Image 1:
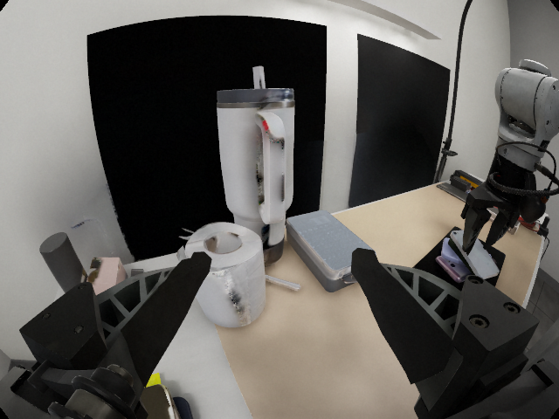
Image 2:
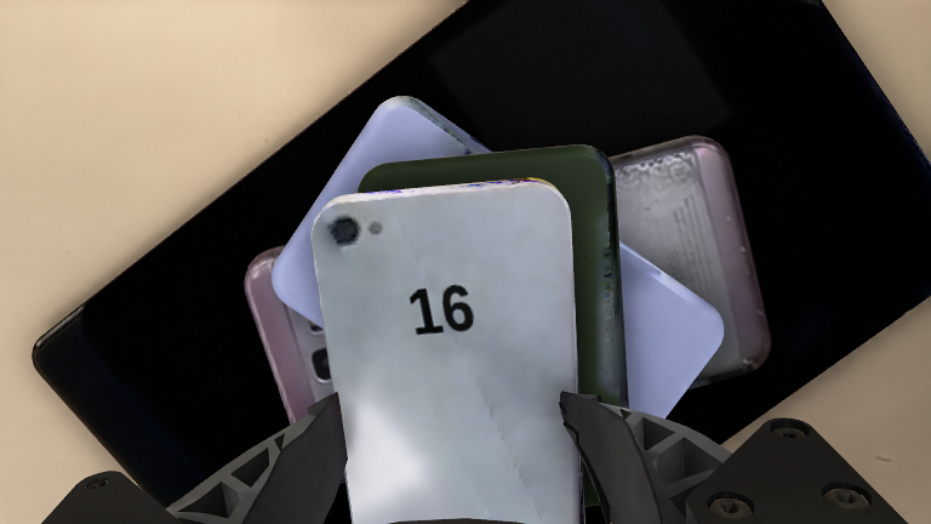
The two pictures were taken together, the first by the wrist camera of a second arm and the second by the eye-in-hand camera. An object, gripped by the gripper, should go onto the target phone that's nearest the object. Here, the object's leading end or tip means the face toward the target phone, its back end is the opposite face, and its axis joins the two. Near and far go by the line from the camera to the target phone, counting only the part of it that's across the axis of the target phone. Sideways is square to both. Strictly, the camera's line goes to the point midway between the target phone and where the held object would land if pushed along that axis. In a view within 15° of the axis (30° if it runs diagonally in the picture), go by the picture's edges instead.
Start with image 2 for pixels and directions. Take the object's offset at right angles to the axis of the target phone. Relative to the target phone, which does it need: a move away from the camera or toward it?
toward

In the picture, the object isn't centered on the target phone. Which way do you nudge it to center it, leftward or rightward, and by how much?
Rightward, 12 mm

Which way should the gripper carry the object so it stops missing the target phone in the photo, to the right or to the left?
It should carry it to the right.

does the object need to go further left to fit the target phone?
no

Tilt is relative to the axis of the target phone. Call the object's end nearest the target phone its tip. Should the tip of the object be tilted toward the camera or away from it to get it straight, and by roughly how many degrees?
Away from the camera, 7°
